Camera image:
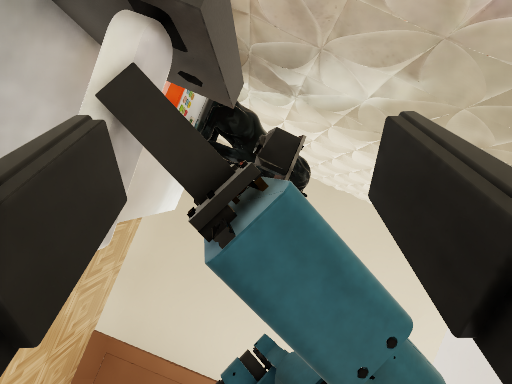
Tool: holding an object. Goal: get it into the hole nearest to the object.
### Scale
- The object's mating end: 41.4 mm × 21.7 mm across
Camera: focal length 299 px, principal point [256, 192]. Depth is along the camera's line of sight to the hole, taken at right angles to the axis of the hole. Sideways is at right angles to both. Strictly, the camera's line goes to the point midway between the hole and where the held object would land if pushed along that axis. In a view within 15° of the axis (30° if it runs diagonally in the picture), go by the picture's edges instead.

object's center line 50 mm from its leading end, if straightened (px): [115, 107]
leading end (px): [151, 23]

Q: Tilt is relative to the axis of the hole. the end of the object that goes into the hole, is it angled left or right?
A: left

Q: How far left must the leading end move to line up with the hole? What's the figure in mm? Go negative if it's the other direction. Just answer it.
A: -4.4

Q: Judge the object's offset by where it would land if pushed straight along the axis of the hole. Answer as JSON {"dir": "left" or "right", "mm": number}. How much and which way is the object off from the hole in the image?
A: {"dir": "left", "mm": 4.4}
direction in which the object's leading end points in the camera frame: [0.33, -0.94, -0.03]
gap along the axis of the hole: 3.0 mm
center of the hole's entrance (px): [159, 27]
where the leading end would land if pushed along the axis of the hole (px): [153, 18]

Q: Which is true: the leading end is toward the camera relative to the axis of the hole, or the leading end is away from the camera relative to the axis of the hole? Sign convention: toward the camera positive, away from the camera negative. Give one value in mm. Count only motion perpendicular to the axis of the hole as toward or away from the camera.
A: 6.9

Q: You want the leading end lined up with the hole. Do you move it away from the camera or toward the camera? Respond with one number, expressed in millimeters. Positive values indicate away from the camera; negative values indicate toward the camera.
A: 6.9
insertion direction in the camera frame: [0.39, -0.92, 0.00]
